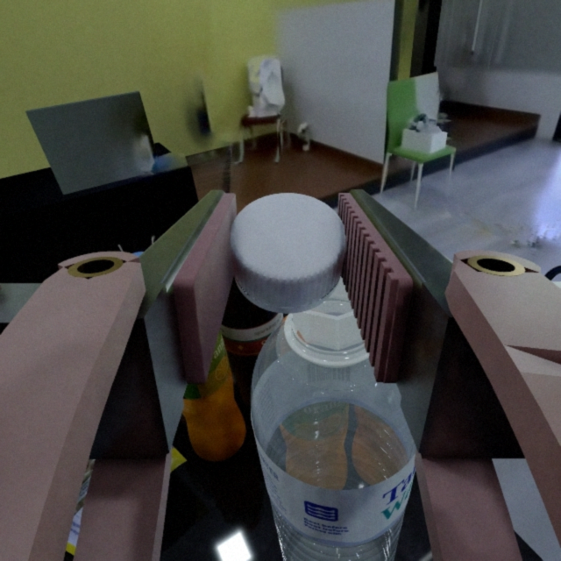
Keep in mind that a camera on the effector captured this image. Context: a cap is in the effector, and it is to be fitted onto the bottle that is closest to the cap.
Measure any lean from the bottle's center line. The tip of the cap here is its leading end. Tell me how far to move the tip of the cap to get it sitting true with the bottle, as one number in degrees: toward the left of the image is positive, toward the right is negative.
-5.2°
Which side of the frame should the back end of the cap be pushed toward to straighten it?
Left
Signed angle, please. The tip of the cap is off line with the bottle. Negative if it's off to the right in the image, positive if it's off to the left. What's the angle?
5.2°
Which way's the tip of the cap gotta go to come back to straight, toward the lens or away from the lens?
Toward
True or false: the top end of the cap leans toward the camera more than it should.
True
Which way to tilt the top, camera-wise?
Away from the camera.
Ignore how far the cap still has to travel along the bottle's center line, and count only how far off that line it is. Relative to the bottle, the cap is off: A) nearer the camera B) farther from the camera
B
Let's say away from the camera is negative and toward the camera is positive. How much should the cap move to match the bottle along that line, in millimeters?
+2 mm
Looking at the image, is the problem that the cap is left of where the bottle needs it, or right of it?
It's left of it.
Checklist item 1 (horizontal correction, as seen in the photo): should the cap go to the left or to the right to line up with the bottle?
Right
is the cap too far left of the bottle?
yes
